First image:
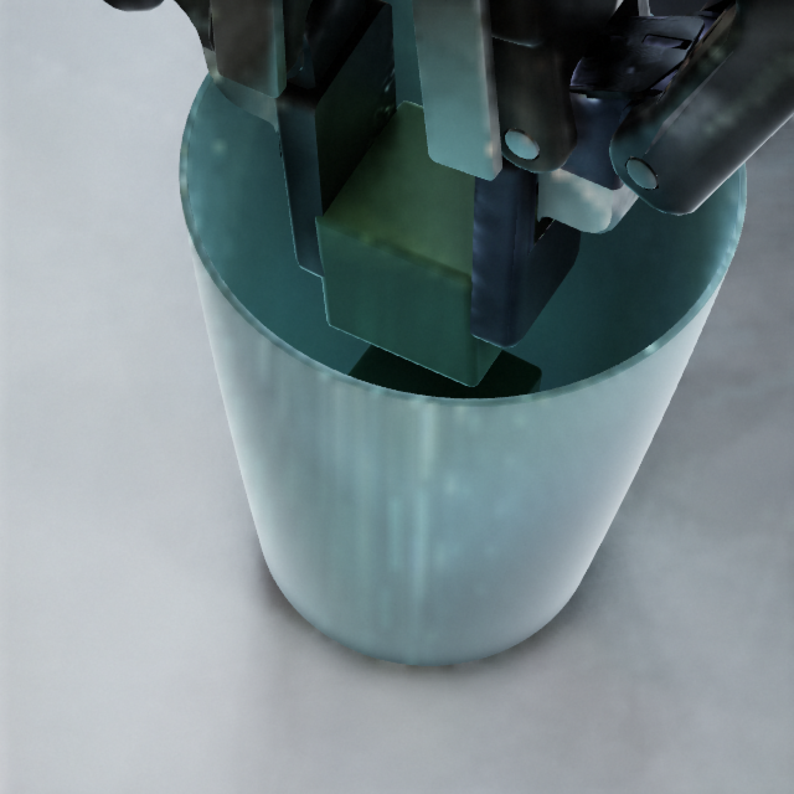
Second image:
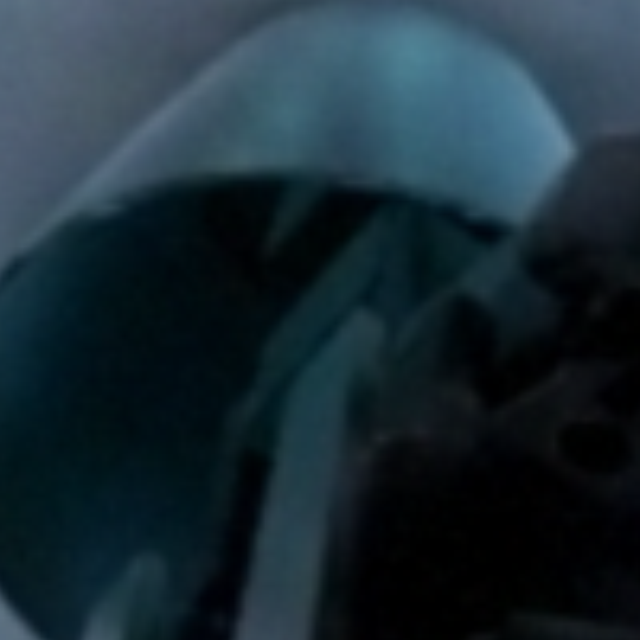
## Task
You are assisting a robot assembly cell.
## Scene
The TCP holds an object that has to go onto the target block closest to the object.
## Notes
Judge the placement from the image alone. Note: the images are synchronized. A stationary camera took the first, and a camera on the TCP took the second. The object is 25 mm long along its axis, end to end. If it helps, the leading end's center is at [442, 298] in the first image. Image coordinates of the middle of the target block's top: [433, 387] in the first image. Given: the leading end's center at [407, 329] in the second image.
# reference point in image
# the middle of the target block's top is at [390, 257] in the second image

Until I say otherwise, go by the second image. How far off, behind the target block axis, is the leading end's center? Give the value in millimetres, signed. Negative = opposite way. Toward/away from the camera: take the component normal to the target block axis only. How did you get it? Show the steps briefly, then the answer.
The second image: leading end at [407, 329], target block at [390, 257]
The first image: leading end at [442, 298], target block at [433, 387]
Let g be the gap along the axis, d the offset away from the second image's camera, and s the offset to the right in the second image
s ≈ 3.3 mm
In the second image it looks 8.5 mm out along the axis: 0.47 g + 0.88 d - 0.02 s = 8.5
In the first image it looks 13.1 mm out along the axis: 0.6 g + 0.1 d + 0.79 s = 13.1
Solving: g = 17.4 mm, d = 0.4 mm
So: +0.4

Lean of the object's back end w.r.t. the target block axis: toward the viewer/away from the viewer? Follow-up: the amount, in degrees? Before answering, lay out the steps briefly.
If it were straight, the object would be seen about 31° from end-on
It's seen about 25° from end-on
Its back end leans 31 - 25 = 6° toward the viewer, so its leading end points away from the viewer
So: Toward, 6 degrees
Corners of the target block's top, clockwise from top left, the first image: [402, 296], [546, 366], [465, 482], [317, 408]
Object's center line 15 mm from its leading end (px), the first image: [438, 233]
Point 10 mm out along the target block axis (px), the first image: [437, 347]
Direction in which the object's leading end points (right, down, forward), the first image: [0.05, 0.59, 0.81]
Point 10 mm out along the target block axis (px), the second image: [385, 293]
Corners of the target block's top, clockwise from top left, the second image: [374, 133], [524, 247], [404, 371], [258, 266]
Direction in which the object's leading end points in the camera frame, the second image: [0.06, -0.37, 0.93]
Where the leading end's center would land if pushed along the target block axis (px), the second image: [414, 263]
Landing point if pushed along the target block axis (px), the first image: [435, 369]
